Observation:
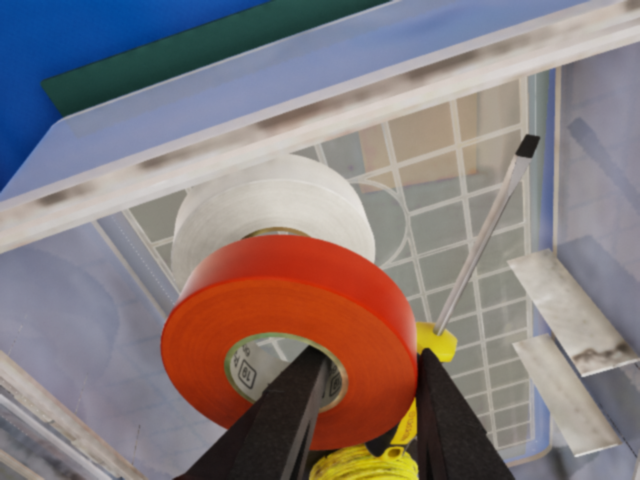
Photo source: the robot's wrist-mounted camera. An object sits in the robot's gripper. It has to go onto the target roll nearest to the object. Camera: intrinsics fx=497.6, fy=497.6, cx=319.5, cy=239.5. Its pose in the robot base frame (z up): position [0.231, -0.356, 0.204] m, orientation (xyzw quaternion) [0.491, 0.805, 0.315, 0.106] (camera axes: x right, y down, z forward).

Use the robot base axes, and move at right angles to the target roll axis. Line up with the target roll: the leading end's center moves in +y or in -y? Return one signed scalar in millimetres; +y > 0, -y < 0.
-4
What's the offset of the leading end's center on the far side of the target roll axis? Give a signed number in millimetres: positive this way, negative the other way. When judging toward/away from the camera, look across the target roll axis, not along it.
1
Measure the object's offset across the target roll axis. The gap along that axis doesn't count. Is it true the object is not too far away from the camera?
No
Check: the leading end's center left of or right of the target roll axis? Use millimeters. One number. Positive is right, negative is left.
4
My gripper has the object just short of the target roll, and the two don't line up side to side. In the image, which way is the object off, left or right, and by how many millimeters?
Right, 4 mm
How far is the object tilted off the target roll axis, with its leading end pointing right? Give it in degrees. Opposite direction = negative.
16
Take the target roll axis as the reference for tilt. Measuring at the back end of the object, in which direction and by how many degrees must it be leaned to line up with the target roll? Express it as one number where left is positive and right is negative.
-16°
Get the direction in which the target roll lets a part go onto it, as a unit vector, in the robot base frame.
[0.00, 0.00, -1.00]
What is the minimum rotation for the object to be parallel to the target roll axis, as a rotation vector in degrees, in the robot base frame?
[-15, -6, 0]
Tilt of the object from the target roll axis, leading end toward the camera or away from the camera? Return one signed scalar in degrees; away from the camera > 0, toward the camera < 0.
3
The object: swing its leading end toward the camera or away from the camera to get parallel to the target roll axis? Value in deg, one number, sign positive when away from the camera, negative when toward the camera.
-3
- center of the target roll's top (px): (276, 266)
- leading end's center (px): (296, 329)
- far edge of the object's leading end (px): (303, 402)
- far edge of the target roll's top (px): (285, 334)
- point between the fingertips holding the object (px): (374, 355)
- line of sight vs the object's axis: 47°
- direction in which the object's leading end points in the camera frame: [0.14, -0.58, 0.80]
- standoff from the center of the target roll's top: 30 mm
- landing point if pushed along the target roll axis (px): (288, 266)
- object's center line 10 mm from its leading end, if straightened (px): (300, 354)
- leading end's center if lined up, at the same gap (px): (282, 329)
